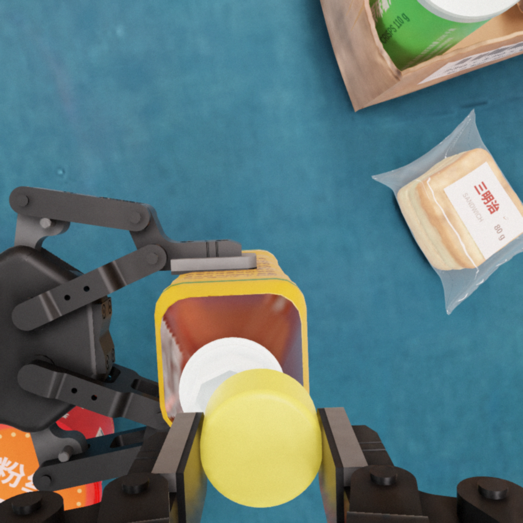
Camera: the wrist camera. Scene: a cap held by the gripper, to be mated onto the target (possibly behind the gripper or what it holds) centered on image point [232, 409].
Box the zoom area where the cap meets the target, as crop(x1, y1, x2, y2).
crop(110, 243, 390, 523)
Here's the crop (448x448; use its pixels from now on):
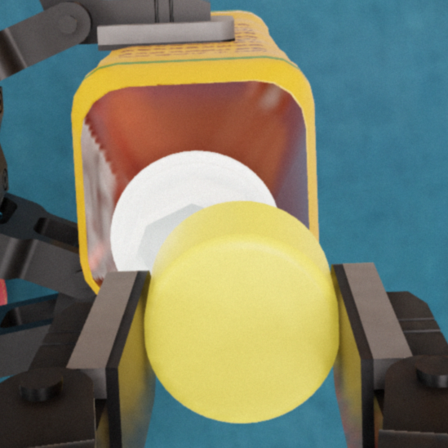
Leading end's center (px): [240, 288]
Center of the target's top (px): [195, 267]
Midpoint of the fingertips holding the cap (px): [243, 341]
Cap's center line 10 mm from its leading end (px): [241, 313]
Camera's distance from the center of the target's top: 16.8 cm
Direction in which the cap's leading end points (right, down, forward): [-0.02, -0.13, 0.99]
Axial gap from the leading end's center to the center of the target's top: 3.4 mm
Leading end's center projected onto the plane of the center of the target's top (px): [240, 280]
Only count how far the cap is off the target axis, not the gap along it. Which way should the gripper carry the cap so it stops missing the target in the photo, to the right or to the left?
It should carry it to the left.
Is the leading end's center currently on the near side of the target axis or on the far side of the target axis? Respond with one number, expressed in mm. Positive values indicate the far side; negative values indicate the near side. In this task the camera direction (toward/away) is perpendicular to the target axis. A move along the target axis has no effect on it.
2.9
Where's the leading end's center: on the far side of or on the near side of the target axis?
Far side
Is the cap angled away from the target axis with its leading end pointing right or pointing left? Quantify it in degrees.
1 degree right
